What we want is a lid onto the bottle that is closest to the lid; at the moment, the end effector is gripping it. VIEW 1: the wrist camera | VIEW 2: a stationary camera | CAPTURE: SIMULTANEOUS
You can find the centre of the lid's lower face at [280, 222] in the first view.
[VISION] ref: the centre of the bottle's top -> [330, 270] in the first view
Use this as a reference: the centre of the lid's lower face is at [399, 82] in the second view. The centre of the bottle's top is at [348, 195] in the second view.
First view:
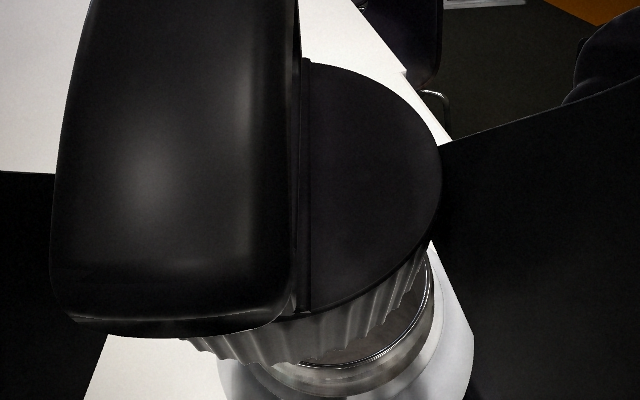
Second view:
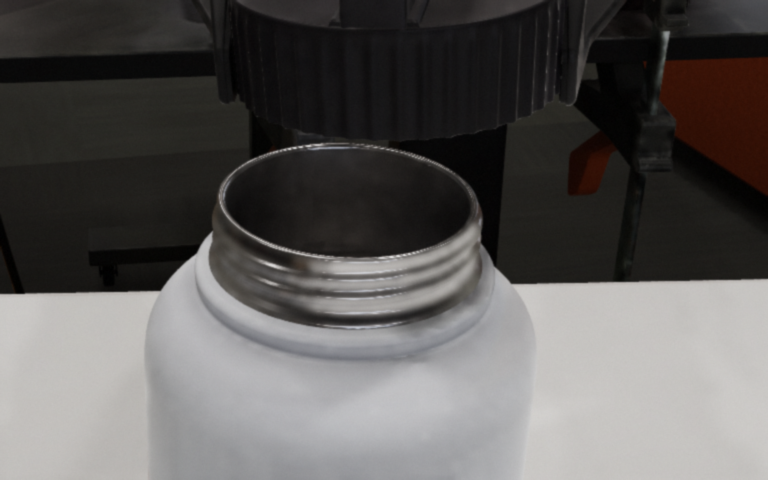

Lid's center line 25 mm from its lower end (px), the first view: [267, 147]
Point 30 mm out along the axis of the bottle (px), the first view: [318, 203]
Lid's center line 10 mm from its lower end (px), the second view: [398, 36]
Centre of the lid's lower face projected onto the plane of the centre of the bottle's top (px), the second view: [392, 196]
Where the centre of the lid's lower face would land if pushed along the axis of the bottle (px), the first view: [297, 278]

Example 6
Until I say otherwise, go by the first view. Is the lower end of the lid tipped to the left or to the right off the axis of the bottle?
Left

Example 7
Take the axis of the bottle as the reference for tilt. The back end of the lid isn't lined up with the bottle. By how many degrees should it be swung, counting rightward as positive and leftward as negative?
-4°

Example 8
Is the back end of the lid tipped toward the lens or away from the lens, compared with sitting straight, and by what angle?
Toward the lens, 3°

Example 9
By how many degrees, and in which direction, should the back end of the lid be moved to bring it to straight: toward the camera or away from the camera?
3°, away from the camera
